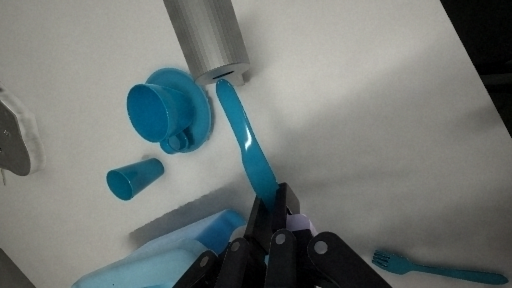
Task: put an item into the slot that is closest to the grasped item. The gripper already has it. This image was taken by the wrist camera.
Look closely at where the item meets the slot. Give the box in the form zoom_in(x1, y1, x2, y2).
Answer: zoom_in(160, 30, 270, 140)
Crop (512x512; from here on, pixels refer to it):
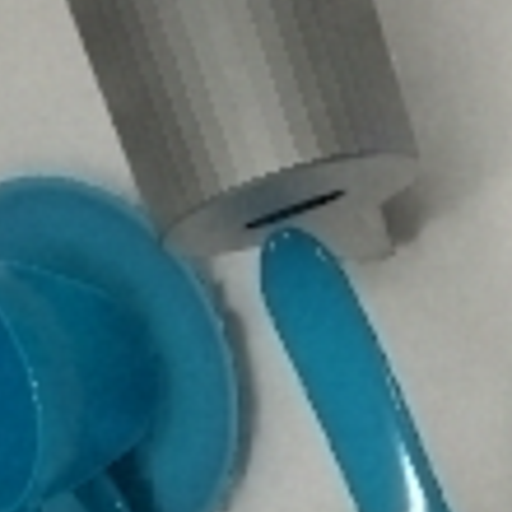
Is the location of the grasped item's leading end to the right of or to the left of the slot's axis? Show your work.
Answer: Leading end at (278, 231), slot at (294, 210)
Gap along the axis ≈ 2.0 mm
Pushed straight in, it lands at (273, 216)
Its miss has a component of 21.7 px to the left
Scale that way ≈ 7.57 px/mm
Offset = 21.7 / 7.57 = 2.9 mm
Answer: Left
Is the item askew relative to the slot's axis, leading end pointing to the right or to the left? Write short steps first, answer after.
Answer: Leading end at (278, 231)
30 mm back along its center line: (371, 440)
If it were straight, that would be at (353, 446)
The difference has a component of 19.3 px to the right
At about 7.22 px/mm, that's 19.3 / 7.22 = 2.7 mm
Its rear end leans asin(2.7 / 30) = 5° that way, so its leading end points to the left
Answer: Left
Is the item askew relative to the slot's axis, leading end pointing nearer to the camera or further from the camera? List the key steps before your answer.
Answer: If it were straight, the item would be seen about 79° from end-on
It's seen about 73° from end-on
Its rear end leans 79 - 73 = 6° nearer to the camera, so its leading end points further from the camera
Answer: Further
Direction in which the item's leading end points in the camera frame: [-0.40, -0.91, -0.11]
